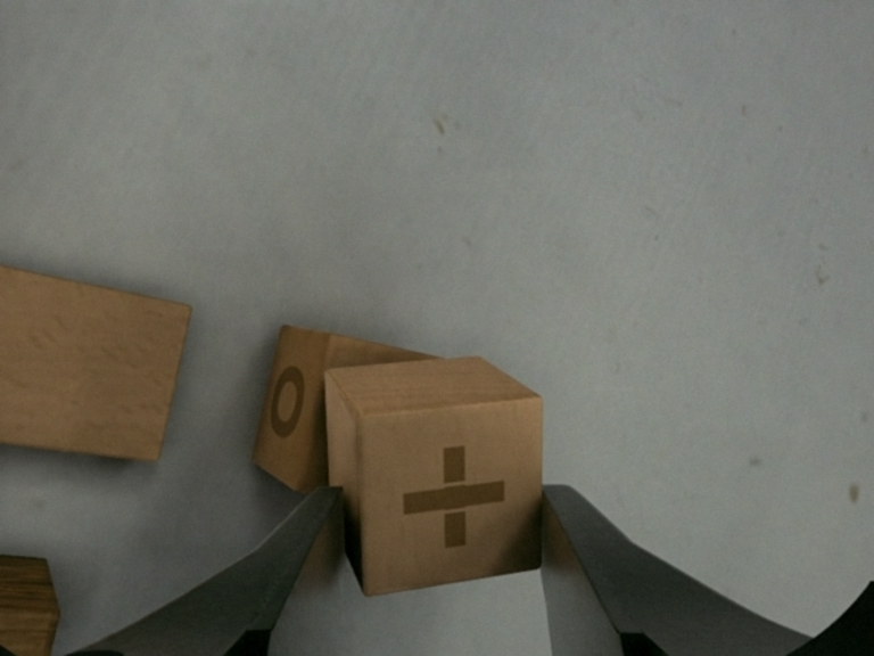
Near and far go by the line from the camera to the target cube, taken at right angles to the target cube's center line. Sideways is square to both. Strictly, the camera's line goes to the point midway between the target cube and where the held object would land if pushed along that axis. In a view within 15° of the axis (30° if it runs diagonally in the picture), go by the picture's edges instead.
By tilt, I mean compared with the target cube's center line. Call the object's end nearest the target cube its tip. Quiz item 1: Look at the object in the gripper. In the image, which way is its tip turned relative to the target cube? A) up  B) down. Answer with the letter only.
A

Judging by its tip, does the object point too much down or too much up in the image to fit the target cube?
up

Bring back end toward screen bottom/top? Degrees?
Toward screen top, 11°

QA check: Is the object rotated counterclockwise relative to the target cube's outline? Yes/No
Yes

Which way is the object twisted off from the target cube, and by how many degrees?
Counterclockwise, 18°

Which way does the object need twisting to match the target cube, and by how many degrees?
Clockwise, 18°

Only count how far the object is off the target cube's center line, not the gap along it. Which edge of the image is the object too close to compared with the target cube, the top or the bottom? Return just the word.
bottom

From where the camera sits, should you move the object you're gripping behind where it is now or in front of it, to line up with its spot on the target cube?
In front

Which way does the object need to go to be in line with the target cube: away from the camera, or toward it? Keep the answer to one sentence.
It needs to go toward the camera.

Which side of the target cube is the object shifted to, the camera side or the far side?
The far side, 2.4 mm.

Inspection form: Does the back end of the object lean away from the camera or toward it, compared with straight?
The back end leans 8° toward the camera.

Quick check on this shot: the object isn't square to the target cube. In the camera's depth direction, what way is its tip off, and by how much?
Away from the camera, 8°

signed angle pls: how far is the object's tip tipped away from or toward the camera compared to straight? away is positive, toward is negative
+8°
